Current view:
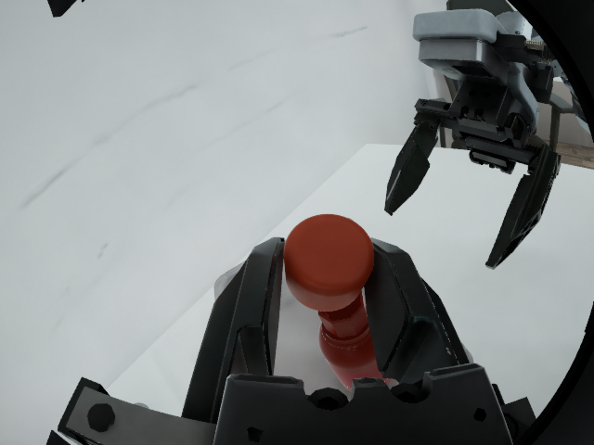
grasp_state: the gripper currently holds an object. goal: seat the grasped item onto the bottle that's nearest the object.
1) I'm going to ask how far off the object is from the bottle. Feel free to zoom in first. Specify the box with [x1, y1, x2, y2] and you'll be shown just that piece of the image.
[220, 140, 460, 380]
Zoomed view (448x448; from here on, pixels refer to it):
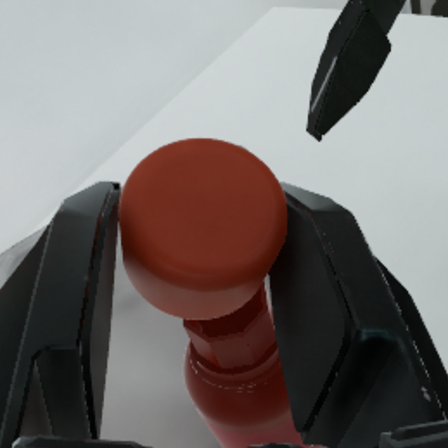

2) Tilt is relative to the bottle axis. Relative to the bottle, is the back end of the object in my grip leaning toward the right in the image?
Yes

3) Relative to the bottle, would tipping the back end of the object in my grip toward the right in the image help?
No

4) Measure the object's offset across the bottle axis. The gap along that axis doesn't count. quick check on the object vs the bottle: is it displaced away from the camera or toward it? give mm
toward the camera, 12 mm

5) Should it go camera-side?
No.

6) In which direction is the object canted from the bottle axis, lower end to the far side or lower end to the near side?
Far side

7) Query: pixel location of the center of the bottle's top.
[224, 302]

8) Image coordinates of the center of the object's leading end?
[196, 250]

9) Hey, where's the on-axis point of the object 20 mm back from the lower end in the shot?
[206, 202]

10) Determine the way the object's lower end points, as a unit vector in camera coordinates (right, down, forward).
[0.00, 0.57, 0.82]

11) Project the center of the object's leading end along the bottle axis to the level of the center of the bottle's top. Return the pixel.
[233, 339]

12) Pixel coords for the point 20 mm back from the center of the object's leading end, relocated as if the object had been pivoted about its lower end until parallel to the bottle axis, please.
[166, 178]
